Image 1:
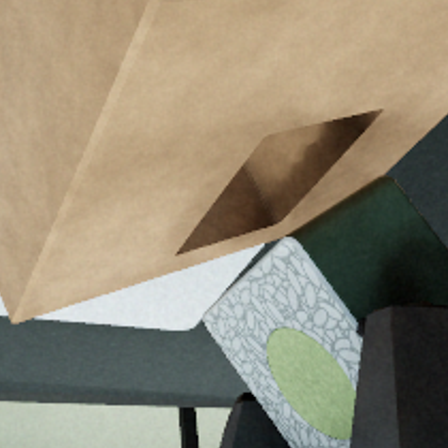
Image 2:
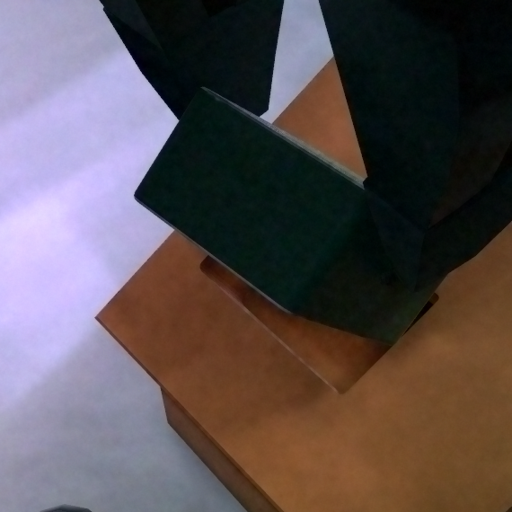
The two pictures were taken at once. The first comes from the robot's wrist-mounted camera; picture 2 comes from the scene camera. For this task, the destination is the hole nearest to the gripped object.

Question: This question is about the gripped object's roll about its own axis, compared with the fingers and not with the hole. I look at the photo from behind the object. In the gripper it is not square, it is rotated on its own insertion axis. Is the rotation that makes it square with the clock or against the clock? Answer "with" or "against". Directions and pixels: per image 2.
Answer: with
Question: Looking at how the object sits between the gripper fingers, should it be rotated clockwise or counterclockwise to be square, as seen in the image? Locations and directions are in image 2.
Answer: Clockwise
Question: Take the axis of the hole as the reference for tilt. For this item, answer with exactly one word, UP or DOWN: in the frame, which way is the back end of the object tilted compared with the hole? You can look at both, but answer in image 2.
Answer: DOWN
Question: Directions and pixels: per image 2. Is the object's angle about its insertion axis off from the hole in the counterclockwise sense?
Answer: Yes.
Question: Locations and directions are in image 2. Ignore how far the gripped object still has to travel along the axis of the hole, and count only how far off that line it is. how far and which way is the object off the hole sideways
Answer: 11.6 mm right
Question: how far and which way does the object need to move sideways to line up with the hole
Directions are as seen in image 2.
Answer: 11.6 mm left
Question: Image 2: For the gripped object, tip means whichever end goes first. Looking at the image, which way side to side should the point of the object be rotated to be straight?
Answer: Left
